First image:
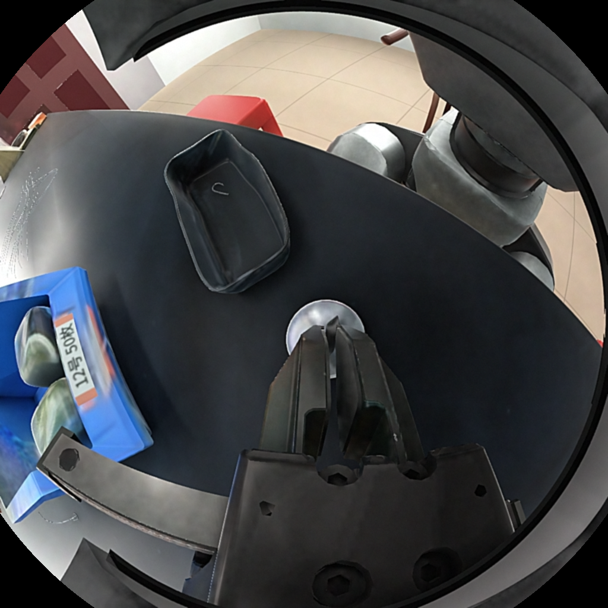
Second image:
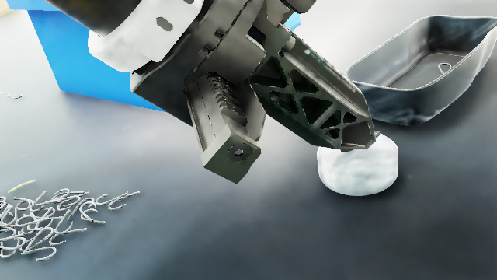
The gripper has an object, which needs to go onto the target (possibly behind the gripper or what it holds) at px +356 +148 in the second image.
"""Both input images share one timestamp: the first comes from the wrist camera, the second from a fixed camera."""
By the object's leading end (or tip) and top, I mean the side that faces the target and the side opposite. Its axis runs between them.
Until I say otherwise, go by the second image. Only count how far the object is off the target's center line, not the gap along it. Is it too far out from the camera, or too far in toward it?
Too far in toward the camera, 2.0 mm.
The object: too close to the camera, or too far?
Too close
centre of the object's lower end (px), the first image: [331, 336]
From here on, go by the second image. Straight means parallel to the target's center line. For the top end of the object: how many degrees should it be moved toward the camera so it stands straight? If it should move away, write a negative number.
-14°
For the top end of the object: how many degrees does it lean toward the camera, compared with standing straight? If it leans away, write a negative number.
+14°
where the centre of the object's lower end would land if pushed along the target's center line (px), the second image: [360, 150]
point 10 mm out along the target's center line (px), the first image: [324, 336]
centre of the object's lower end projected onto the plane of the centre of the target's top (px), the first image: [331, 337]
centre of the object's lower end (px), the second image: [360, 142]
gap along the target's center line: 4.6 mm
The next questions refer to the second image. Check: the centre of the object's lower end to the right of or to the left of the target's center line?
right
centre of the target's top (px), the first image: [325, 338]
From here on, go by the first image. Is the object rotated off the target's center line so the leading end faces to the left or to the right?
left
